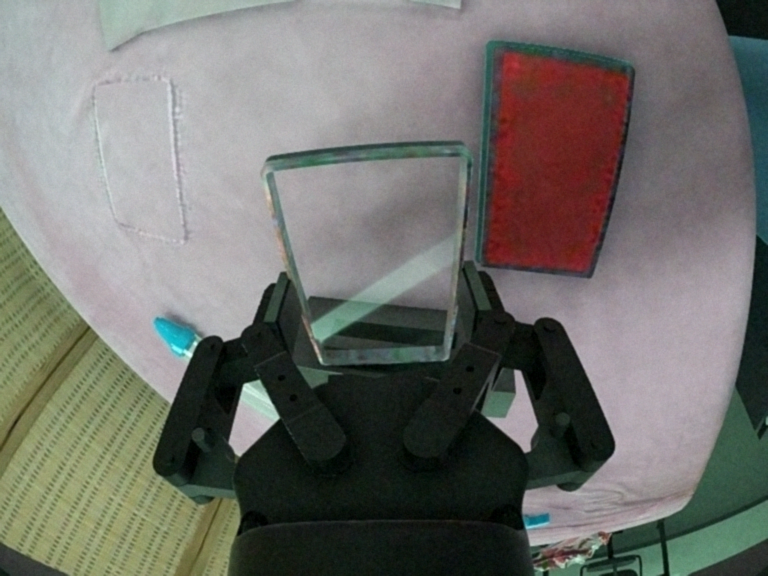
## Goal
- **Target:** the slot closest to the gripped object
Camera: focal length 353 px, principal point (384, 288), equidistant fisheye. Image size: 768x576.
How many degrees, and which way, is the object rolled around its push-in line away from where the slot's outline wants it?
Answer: 12° counterclockwise.
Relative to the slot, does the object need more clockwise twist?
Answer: Yes.
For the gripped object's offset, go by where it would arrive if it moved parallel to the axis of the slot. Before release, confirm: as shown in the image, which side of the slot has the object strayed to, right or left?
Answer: Left
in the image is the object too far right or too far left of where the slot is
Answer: too far left
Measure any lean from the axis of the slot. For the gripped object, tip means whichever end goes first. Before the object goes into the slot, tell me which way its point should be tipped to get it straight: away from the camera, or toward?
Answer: Toward
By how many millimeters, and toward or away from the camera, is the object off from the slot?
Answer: 3.3 mm away from the camera.
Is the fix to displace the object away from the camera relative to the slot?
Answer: No
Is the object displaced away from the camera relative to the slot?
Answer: Yes
